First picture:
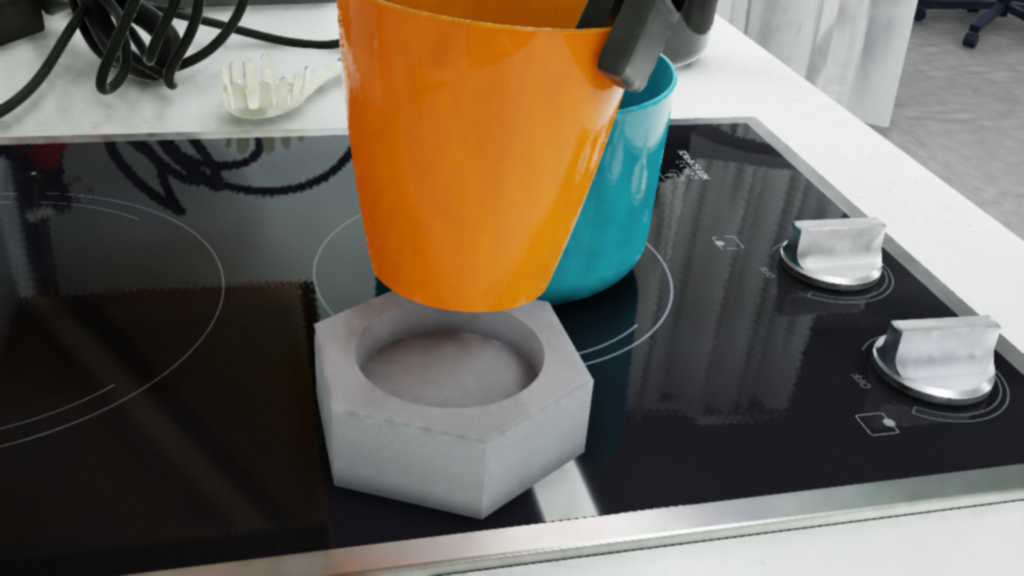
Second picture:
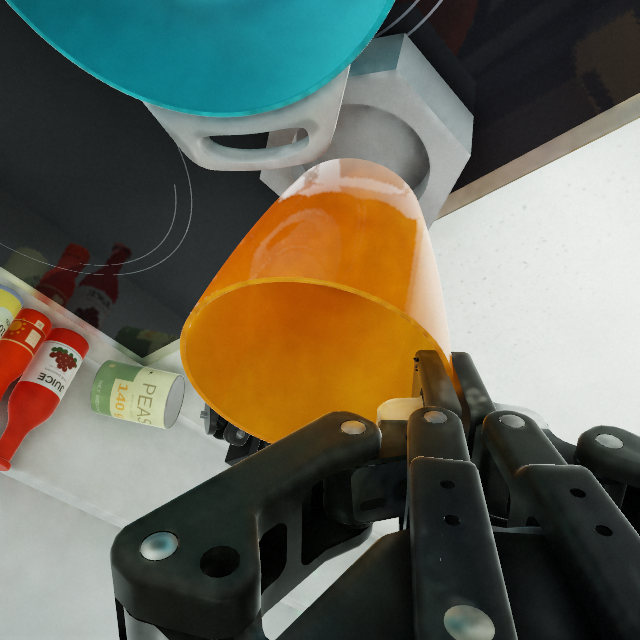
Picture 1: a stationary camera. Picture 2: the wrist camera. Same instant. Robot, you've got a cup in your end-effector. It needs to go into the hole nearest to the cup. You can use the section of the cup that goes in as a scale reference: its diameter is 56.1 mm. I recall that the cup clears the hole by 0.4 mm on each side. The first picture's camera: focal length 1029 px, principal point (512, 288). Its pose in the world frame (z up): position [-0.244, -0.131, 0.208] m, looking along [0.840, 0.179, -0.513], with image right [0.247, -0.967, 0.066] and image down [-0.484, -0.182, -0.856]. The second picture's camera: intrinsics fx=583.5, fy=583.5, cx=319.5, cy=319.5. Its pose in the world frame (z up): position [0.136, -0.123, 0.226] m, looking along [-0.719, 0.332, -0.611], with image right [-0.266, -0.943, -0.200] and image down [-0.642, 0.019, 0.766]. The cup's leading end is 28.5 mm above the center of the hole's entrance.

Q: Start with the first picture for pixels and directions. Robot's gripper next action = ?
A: Tilt the cup's rear end 3° left and 4° toward the camera, pivoting on its leading end. Shift the cup 2.1 mm left and 2.0 mm away from the camera. Then guide it straight in.
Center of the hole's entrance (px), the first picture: (450, 349)
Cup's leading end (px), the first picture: (460, 271)
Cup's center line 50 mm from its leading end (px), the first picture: (479, 101)
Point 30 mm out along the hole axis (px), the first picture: (454, 263)
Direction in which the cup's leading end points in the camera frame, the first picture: [-0.12, 0.89, 0.45]
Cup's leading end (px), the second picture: (353, 217)
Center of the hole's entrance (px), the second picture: (358, 168)
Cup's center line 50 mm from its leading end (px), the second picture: (329, 310)
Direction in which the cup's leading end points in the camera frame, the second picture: [0.19, -0.71, 0.68]
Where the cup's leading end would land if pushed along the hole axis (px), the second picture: (365, 170)
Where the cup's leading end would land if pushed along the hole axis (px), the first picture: (456, 353)
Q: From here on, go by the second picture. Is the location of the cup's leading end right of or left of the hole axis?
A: Right
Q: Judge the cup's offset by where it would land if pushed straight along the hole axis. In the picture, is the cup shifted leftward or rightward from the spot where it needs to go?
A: It's shifted rightward.
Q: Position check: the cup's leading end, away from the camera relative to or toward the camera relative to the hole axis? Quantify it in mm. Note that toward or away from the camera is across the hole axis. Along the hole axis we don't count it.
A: Away, 0.2 mm
